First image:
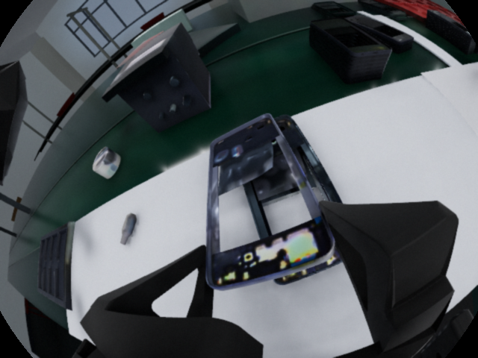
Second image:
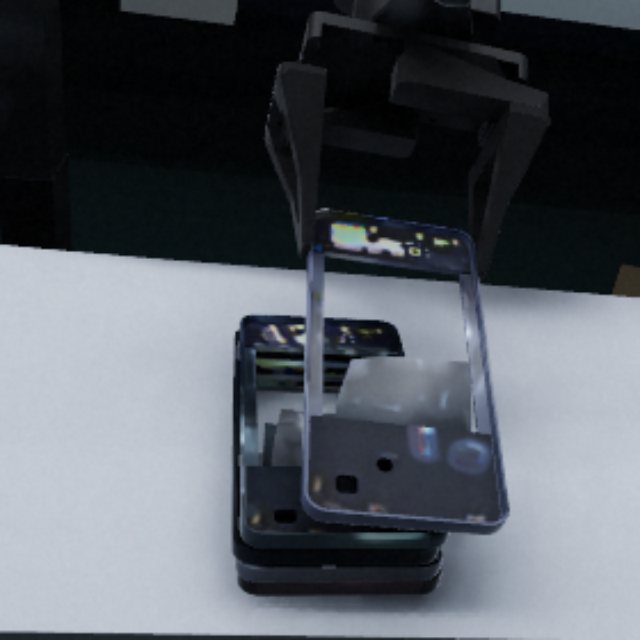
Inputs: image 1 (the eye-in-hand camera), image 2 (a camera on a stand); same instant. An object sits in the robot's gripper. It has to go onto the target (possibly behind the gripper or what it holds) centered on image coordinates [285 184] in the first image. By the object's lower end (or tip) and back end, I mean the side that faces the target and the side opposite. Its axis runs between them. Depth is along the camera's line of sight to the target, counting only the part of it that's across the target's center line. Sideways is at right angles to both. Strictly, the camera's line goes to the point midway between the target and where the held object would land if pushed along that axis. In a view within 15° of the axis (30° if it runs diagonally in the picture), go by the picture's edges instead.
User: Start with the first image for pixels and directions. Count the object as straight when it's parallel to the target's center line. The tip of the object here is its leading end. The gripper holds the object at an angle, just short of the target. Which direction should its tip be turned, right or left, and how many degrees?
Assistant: Left, 2 degrees
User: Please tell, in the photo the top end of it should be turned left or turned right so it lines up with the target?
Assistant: right
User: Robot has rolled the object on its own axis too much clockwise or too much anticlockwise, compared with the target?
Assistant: clockwise
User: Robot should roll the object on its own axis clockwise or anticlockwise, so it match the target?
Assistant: anticlockwise
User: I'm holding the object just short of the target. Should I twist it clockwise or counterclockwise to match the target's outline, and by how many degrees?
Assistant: Counterclockwise, 2 degrees.
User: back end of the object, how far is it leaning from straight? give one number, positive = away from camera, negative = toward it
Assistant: +18°
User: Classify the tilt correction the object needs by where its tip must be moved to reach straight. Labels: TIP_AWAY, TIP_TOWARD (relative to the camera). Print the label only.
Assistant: TIP_AWAY
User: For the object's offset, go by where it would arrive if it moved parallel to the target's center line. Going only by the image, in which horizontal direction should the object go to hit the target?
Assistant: Rightward
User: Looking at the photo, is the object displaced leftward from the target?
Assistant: Yes
